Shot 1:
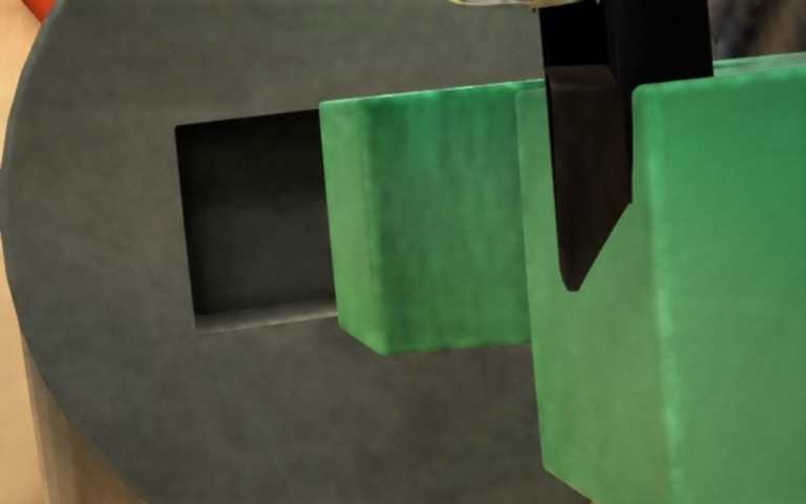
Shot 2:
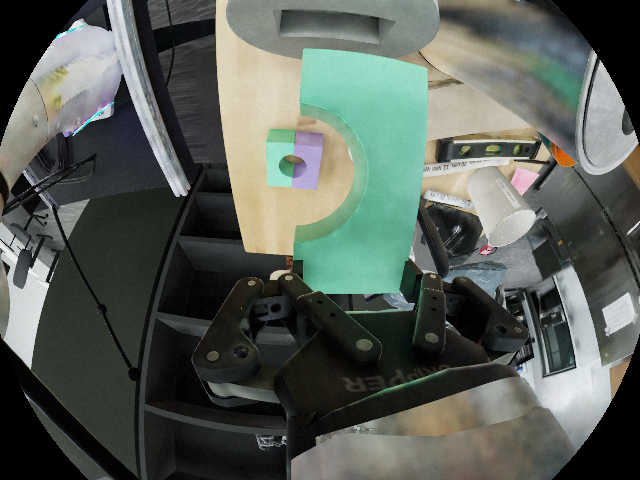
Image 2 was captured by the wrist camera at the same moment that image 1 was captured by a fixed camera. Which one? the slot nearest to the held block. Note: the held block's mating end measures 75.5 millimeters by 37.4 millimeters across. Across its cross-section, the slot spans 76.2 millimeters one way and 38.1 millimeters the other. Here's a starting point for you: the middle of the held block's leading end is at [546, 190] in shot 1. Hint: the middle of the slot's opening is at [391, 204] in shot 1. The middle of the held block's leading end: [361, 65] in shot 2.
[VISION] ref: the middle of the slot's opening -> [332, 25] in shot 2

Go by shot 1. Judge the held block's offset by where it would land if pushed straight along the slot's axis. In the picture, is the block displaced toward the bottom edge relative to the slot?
No
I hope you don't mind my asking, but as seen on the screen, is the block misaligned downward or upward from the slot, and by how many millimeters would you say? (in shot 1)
Upward, 4 mm
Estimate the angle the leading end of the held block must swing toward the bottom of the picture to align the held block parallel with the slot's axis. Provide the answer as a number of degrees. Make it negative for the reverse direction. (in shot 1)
-1
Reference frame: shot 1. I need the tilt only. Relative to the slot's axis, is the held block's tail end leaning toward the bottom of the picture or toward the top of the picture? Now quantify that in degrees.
up, 1°
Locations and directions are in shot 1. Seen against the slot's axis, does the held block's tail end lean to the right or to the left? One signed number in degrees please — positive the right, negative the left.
0
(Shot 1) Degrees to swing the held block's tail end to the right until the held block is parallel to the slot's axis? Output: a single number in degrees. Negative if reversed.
0
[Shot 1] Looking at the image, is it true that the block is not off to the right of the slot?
No
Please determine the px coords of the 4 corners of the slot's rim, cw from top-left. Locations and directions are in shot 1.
[171, 123], [578, 79], [597, 280], [196, 334]
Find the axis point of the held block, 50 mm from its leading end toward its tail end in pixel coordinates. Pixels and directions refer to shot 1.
[652, 204]
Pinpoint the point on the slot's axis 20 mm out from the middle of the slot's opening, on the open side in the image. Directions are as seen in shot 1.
[415, 211]
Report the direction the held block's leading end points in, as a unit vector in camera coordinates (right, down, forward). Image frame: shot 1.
[-0.21, -0.08, 0.97]
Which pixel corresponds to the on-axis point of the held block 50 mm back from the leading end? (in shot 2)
[358, 136]
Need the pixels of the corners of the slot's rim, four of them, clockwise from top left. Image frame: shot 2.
[271, 9], [396, 21], [379, 44], [278, 36]
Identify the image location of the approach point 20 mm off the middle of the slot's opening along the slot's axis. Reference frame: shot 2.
[331, 48]
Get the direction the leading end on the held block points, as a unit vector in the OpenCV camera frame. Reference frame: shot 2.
[0.05, -0.94, -0.33]
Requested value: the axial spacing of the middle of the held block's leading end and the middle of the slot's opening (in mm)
31 mm
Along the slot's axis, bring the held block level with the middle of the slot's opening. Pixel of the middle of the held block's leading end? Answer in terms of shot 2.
[362, 28]
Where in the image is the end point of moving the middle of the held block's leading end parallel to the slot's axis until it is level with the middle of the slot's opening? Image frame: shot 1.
[495, 181]
